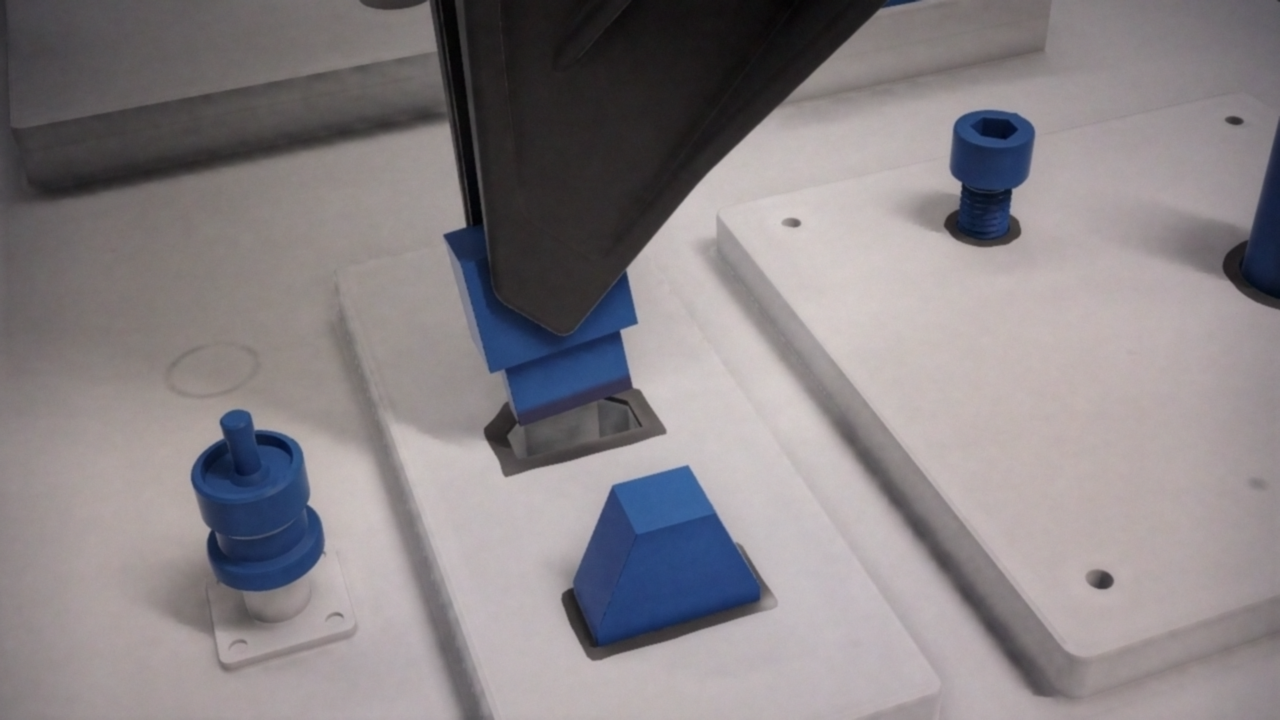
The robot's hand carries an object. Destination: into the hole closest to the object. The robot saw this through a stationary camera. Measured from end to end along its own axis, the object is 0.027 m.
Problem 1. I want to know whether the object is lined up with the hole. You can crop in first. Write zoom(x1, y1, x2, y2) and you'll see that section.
zoom(460, 270, 720, 530)
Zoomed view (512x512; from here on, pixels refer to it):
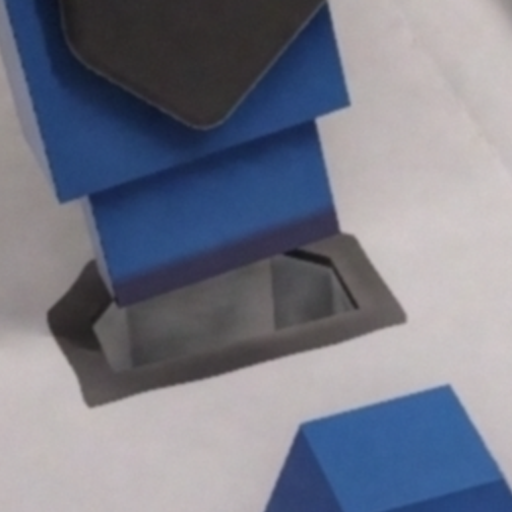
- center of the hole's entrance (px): (216, 299)
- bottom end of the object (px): (216, 247)
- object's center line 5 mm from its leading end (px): (200, 187)
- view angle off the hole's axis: 51°
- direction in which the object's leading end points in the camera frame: [0.19, 0.86, 0.47]
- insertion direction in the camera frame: [0.04, 0.80, 0.60]
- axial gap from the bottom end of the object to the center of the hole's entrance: 5 mm
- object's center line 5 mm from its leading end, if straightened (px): (211, 191)
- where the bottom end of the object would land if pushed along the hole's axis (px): (220, 299)
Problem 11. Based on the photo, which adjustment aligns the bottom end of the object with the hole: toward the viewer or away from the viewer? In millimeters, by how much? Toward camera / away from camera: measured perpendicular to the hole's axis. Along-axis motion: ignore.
0 mm
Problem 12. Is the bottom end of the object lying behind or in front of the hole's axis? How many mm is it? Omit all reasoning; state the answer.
0 mm
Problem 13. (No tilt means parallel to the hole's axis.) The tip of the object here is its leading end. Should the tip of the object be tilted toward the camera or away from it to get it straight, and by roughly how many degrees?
Away from the camera, 9°
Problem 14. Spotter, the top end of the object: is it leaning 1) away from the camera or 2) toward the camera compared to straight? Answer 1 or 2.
1
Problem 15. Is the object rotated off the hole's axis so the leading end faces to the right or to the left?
right
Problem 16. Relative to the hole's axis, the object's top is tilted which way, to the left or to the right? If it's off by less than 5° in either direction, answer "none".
left
